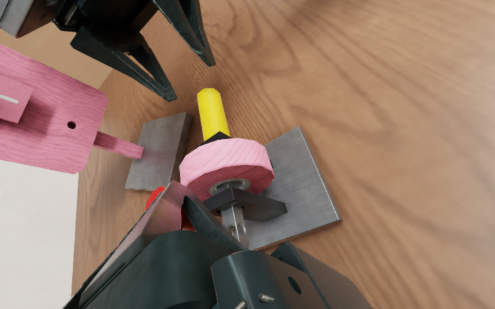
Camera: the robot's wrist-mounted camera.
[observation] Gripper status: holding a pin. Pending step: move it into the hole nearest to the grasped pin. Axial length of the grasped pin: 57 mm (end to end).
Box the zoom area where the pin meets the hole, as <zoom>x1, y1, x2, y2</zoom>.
<zoom>180, 200, 280, 300</zoom>
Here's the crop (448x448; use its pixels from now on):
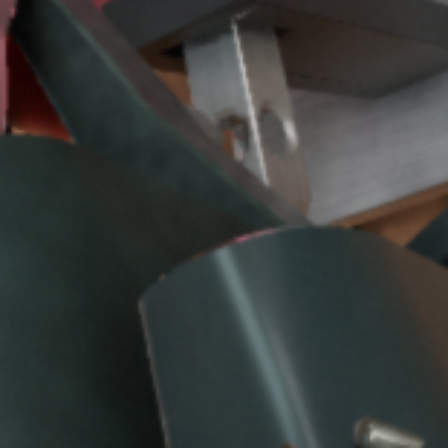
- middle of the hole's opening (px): [227, 139]
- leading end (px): [219, 140]
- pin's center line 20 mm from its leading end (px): [122, 99]
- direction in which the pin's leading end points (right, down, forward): [0.60, 0.50, 0.63]
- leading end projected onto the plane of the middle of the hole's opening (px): [230, 141]
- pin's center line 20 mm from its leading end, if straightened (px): [122, 134]
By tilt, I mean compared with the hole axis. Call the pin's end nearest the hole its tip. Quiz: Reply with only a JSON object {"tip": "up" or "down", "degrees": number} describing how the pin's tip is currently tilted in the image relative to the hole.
{"tip": "down", "degrees": 13}
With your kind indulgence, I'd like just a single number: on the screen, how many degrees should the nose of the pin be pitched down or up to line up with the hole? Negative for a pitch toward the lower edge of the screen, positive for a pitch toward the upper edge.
+13°
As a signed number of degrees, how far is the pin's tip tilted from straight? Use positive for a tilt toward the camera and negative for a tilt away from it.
+4°
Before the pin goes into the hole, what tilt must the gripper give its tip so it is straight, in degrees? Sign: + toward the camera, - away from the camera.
-4°
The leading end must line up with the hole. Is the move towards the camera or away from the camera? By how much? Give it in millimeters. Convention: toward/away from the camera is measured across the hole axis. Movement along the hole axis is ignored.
0.7 mm away
